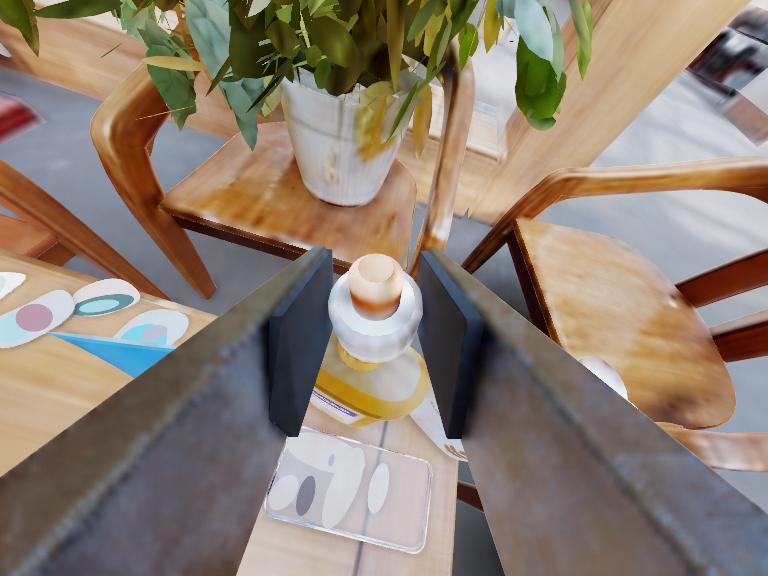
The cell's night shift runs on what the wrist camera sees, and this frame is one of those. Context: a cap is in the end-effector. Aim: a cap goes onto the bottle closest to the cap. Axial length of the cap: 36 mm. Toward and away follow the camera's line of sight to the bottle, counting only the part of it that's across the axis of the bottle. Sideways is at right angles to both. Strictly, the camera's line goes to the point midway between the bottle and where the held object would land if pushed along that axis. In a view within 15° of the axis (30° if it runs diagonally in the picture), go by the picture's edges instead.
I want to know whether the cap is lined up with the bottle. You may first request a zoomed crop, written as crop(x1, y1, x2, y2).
crop(320, 230, 460, 370)
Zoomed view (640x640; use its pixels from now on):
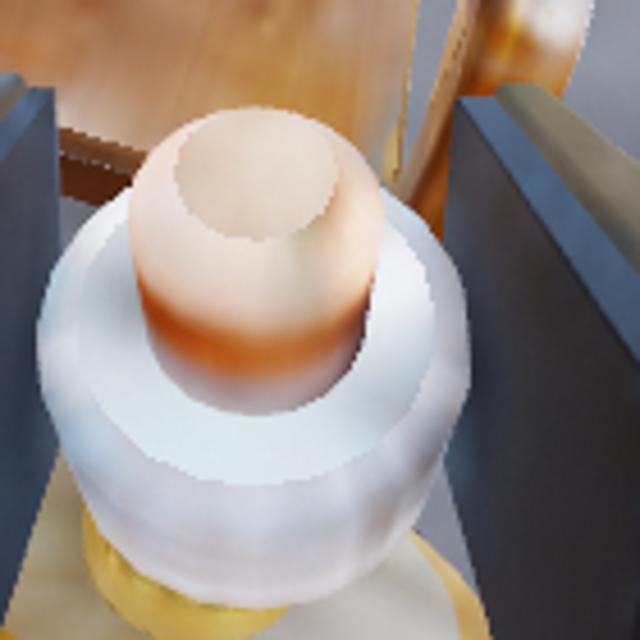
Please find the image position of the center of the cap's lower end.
(256, 422)
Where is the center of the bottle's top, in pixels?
(224, 477)
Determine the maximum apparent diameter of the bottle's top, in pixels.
265
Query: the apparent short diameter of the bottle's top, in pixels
249
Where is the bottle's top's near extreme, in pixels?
(167, 598)
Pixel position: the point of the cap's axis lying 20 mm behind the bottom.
(256, 307)
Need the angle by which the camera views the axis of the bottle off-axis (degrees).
21
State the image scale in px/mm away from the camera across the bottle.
10.0
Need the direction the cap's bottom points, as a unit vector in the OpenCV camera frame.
[-0.03, 0.51, 0.86]
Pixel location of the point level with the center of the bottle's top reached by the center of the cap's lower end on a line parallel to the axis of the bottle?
(229, 480)
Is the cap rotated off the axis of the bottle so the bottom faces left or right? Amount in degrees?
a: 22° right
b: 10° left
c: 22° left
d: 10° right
d
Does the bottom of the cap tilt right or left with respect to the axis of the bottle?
right
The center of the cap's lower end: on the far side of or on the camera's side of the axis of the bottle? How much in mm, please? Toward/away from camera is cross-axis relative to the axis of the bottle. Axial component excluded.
0.1 mm to the camera's side
